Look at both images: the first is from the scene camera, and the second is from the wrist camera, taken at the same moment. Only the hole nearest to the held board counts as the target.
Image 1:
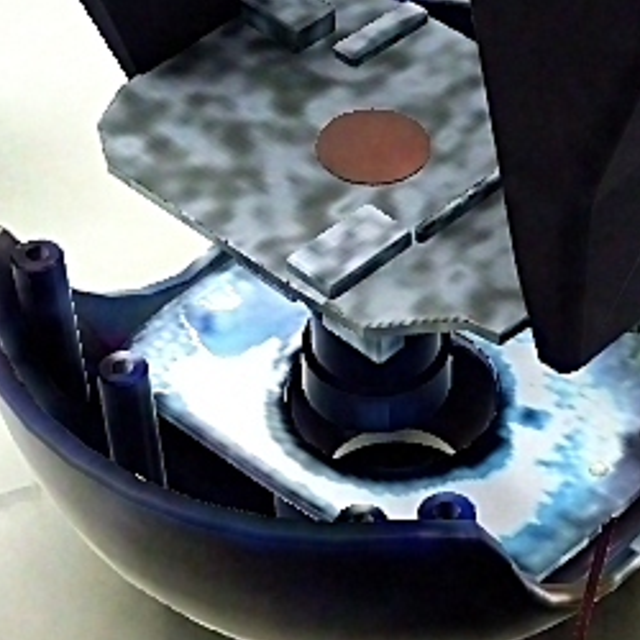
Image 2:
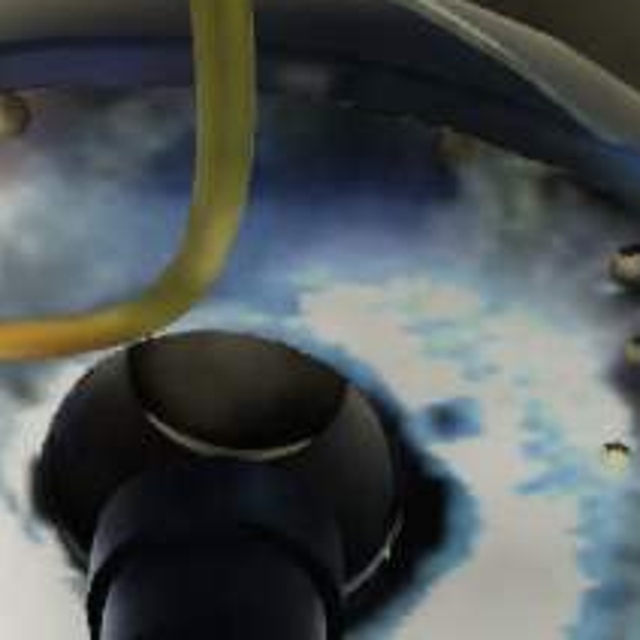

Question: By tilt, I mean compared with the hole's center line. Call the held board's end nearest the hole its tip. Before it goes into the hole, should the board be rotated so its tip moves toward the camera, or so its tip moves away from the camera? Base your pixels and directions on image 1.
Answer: It should be rotated so its tip moves toward the camera.

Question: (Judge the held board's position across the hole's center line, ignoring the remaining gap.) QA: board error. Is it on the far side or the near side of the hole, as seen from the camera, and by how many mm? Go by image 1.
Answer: Near side, 2.0 mm

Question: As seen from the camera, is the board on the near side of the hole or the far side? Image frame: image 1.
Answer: near

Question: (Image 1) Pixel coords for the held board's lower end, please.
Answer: [377, 381]

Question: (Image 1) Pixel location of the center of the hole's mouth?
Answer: [392, 389]

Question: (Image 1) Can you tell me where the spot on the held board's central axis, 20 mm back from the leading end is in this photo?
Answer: [375, 247]

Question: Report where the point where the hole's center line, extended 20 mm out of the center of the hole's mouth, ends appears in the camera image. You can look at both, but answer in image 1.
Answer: [388, 250]

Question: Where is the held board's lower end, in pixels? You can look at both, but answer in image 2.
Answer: [217, 549]

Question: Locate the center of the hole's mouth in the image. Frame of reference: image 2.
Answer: [220, 486]

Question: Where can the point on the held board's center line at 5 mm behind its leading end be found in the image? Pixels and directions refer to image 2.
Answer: [215, 602]

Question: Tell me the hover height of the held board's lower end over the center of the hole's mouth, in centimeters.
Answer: 0.32

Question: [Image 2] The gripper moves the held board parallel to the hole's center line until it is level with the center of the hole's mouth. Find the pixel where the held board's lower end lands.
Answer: [221, 517]

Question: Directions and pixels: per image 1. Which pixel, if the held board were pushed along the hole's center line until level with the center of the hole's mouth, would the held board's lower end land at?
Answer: [377, 402]
